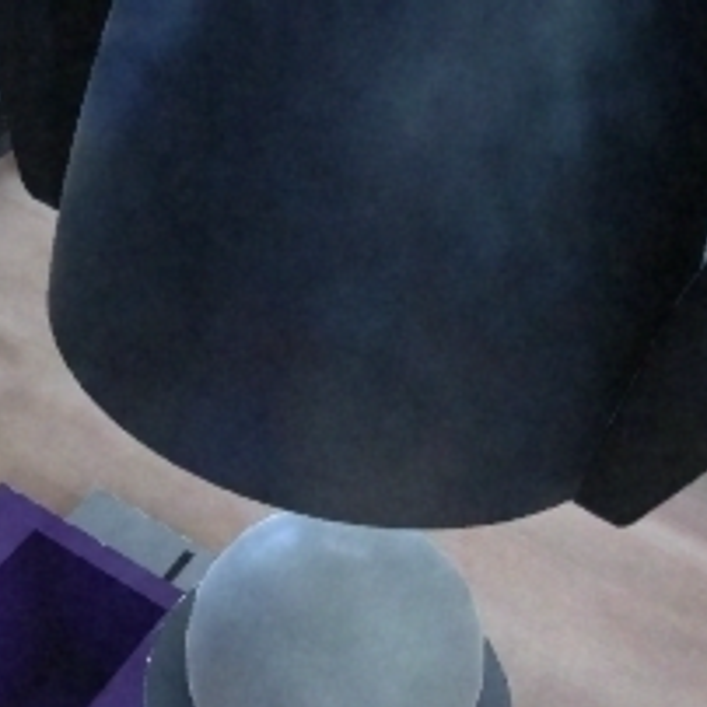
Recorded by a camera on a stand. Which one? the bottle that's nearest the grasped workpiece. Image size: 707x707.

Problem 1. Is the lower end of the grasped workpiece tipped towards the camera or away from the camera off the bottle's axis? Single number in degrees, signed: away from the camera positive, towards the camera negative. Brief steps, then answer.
If it were straight, the grasped workpiece would be seen about 47° from end-on
It's seen about 57° from end-on
Its rear end leans 57 - 47 = 10° away from the camera, so its lower end points towards the camera
Final answer: -10
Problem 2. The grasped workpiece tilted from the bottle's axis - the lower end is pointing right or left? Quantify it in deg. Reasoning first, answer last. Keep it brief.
Lower end at (345, 313)
20 mm back along its center line: (419, 45)
If it were straight, that would be at (382, 64)
The difference has a component of 33.2 px right
At about 16.67 px/mm, that's 33.2 / 16.67 = 2.0 mm
Its rear end leans asin(2.0 / 20) = 6° that way, so its lower end points left
Final answer: left, 6°
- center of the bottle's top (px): (347, 571)
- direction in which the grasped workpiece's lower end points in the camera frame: [-0.11, 0.69, 0.71]
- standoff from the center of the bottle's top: 33.1 mm
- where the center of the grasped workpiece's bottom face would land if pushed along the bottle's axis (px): (310, 554)
